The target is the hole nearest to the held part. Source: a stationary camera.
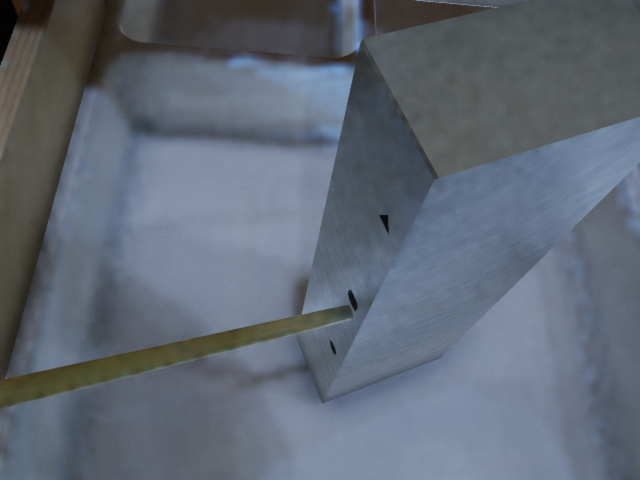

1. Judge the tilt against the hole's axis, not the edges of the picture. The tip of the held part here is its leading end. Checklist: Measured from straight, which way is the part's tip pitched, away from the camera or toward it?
The tip is pitched 11° away from the camera.
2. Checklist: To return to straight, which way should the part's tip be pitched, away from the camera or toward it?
The tip should be pitched 11° toward the camera.
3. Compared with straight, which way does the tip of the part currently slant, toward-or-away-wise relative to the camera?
Away from the camera
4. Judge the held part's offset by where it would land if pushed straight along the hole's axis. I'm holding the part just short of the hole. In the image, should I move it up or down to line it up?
up
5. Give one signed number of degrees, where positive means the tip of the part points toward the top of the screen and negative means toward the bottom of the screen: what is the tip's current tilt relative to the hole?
-6
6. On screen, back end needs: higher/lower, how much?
Lower, 6°
